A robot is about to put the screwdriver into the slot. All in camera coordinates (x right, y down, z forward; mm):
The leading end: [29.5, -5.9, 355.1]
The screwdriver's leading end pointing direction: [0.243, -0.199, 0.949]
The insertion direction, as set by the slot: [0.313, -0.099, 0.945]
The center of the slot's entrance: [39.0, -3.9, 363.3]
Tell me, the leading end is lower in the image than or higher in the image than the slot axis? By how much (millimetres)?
2.9 mm higher

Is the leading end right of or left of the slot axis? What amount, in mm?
6.6 mm left

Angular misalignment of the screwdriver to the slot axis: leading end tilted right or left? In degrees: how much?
4 degrees left

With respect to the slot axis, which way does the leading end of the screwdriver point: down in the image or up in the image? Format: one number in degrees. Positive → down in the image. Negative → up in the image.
-6
